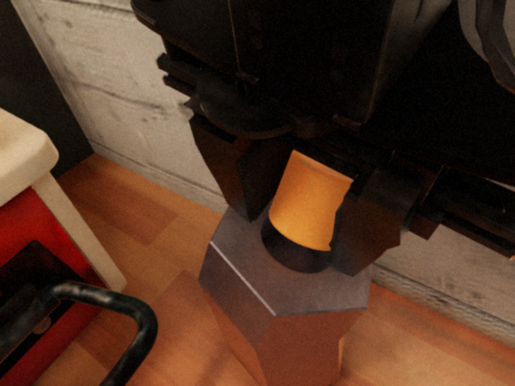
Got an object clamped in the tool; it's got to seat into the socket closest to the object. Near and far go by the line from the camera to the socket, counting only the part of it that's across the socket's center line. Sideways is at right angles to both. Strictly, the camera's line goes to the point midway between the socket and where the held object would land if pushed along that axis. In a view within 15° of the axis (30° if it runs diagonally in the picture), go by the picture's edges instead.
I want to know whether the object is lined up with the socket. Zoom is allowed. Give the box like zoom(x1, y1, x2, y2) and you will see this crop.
zoom(210, 130, 410, 330)
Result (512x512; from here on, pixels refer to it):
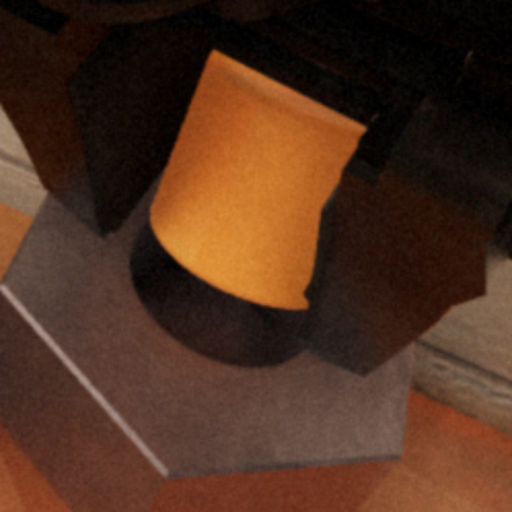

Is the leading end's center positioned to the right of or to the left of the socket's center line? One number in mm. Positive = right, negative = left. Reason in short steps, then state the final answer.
Leading end at (242, 252), socket at (226, 281)
Gap along the axis ≈ 6.1 mm
Pushed straight in, it lands at (227, 279)
Its miss has a component of 0.5 px right
Scale that way ≈ 7.3 px/mm
Offset = 0.5 / 7.3 = 0.1 mm
Answer: 0.1

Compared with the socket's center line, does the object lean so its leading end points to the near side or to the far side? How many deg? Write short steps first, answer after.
If it were straight, the object would be seen about 46° from end-on
It's seen about 64° from end-on
Its tail end leans 64 - 46 = 18° to the far side, so its leading end points to the near side
Answer: near side, 18°

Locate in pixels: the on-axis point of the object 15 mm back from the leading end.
(284, 155)

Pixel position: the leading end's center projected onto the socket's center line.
(241, 253)

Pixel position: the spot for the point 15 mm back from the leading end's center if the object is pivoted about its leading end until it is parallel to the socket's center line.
(283, 176)
